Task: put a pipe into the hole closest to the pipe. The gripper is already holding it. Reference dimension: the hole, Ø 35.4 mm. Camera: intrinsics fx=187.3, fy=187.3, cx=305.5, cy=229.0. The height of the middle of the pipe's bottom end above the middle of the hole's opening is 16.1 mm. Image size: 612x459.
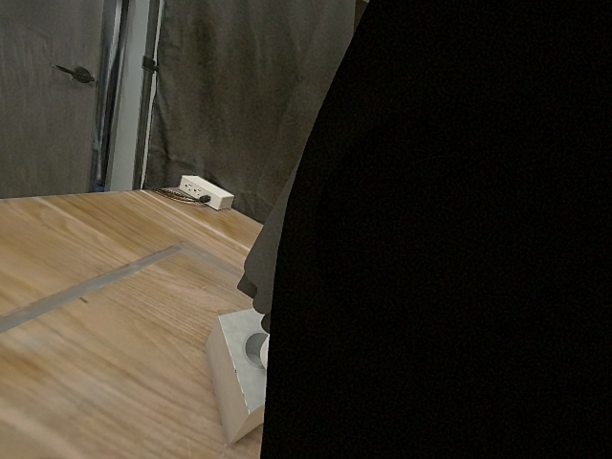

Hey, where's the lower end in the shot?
[276, 354]

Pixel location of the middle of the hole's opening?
[261, 347]

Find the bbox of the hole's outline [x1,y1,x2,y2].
[245, 332, 276, 365]

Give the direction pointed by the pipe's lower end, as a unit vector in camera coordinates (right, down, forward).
[-0.44, 0.79, 0.42]

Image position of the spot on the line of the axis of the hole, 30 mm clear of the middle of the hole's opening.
[272, 329]

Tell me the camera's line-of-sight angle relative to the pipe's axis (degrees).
33°

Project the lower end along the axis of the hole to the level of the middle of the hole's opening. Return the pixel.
[270, 364]

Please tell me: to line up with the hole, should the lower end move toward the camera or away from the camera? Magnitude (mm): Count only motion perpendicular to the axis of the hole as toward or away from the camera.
away, 8.9 mm

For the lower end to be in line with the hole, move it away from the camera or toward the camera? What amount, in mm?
away, 8.9 mm
